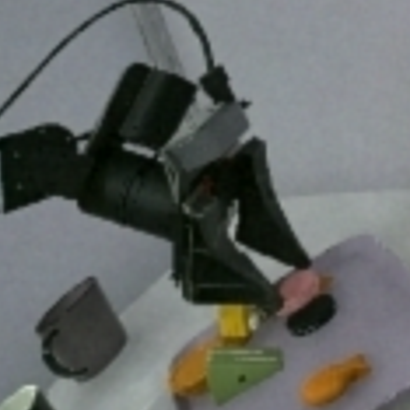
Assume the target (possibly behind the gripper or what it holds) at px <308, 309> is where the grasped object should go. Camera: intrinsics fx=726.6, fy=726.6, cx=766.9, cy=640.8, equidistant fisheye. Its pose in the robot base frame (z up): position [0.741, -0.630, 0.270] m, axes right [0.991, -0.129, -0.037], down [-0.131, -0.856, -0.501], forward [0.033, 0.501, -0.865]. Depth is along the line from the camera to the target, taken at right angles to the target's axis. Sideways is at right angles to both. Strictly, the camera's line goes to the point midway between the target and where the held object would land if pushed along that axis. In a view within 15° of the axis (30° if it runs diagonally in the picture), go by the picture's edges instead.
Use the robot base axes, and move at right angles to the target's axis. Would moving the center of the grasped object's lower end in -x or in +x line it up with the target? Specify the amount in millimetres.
Can't tell exactly from this view: somewhere between 8.0 mm -x and 7.0 mm +x. A closer look or another angle would help.

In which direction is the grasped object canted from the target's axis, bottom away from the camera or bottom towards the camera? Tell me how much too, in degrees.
Away, 5°

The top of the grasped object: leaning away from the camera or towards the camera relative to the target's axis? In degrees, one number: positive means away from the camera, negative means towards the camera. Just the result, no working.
-5

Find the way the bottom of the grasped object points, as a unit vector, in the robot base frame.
[0.03, 0.13, -0.99]

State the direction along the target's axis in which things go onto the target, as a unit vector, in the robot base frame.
[0.00, 0.00, -1.00]

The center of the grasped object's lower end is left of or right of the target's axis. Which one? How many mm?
Can't tell exactly from this view: probably between 5.0 mm left and 7.0 mm right. A closer look or another angle would help.

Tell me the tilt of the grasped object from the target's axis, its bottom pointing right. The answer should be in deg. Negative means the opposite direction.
5
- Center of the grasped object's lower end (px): [298, 296]
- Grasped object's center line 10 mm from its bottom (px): [292, 288]
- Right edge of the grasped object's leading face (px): [320, 281]
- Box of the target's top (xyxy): [284, 292, 333, 327]
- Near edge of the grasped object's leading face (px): [303, 307]
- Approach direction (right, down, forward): [0.04, 0.50, 0.86]
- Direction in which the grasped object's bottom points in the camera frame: [0.05, 0.39, 0.92]

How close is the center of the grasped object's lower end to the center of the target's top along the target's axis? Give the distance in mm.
Unclear at this size: about 0 to 25 mm. A closer look would settle it.
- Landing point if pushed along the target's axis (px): [304, 309]
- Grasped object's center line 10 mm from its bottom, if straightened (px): [293, 287]
